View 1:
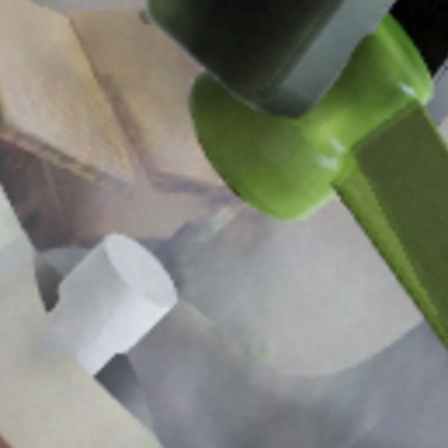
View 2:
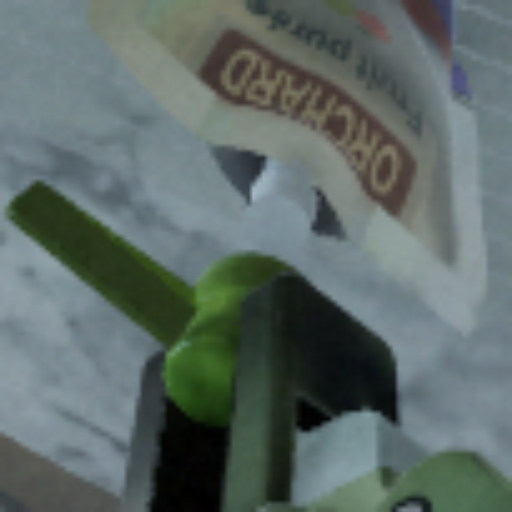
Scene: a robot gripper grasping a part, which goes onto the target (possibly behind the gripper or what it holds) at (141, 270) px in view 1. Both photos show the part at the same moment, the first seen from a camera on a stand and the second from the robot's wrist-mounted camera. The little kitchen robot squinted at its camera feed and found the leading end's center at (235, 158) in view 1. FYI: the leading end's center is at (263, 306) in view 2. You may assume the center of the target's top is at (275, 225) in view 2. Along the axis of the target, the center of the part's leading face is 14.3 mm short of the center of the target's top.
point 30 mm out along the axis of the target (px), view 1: (350, 64)
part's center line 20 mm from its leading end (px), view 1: (391, 40)
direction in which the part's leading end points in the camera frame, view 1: [-0.74, 0.55, 0.39]
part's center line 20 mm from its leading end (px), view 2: (214, 383)
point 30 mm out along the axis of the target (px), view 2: (233, 353)
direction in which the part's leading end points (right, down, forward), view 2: [0.33, -0.29, 0.90]
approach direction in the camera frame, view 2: [0.22, -0.40, 0.89]
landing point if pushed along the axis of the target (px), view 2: (281, 249)
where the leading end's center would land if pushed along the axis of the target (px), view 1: (142, 250)
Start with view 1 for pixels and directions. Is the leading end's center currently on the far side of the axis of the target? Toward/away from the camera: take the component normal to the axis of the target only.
yes
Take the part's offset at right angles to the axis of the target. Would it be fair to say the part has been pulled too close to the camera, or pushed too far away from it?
pushed
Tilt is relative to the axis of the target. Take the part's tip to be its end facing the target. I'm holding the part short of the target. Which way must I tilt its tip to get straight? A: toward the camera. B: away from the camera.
A
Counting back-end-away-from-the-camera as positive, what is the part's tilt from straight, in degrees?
-5.3 degrees
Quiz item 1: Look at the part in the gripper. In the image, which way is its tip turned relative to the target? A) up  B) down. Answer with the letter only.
A
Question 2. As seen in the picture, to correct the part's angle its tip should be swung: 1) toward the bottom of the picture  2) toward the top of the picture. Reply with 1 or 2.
1
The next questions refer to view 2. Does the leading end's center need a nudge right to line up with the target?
no
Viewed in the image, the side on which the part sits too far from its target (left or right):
Right
